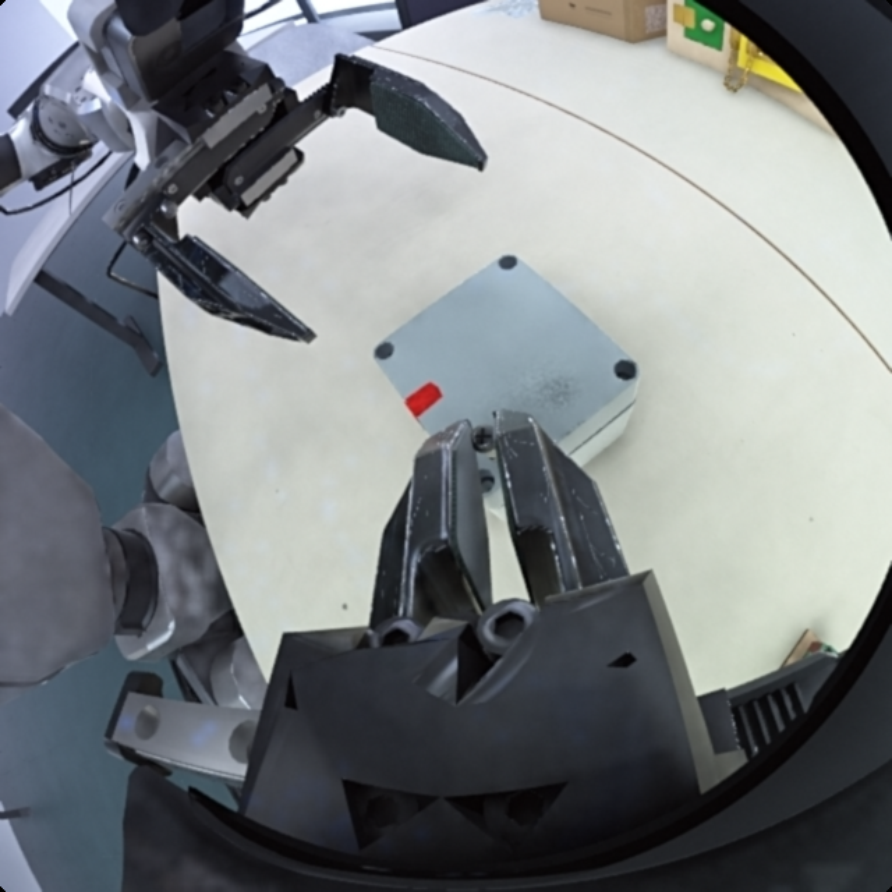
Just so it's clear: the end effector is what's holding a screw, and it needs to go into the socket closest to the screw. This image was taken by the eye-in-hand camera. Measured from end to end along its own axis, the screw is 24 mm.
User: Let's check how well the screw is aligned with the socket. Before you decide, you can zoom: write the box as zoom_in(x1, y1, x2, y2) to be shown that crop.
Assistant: zoom_in(420, 380, 560, 520)
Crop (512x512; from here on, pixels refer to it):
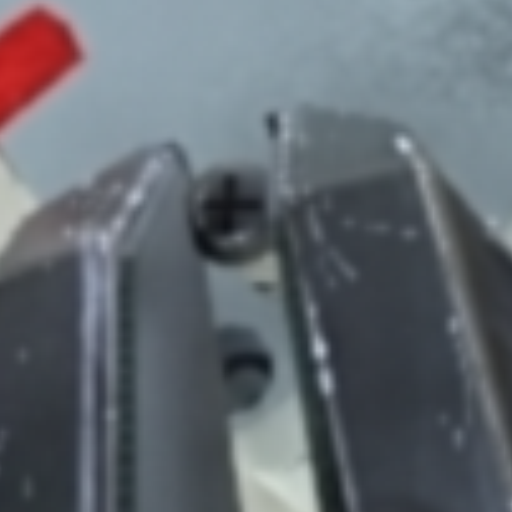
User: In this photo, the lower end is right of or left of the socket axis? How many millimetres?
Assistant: right, 7 mm
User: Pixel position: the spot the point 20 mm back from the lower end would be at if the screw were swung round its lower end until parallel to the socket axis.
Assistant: [236, 194]
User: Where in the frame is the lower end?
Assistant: [281, 277]
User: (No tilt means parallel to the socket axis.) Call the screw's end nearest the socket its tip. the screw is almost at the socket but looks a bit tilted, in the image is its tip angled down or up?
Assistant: its tip is angled up.
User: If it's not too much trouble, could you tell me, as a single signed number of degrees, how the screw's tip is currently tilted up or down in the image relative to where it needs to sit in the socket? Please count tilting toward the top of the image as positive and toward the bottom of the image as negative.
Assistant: +5.2°
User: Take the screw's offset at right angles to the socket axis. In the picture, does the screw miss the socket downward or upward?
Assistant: It misses upward in the picture.
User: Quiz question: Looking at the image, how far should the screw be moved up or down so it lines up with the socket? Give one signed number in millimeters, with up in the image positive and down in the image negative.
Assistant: -3 mm
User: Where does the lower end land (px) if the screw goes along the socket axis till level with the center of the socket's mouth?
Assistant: [309, 329]
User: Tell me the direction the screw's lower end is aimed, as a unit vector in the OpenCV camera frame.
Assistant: [0.25, 0.22, 0.94]
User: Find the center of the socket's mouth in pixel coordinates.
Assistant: [229, 369]
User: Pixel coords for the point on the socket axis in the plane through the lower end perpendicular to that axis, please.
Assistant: [191, 322]
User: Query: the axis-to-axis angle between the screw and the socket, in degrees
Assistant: 5.2°
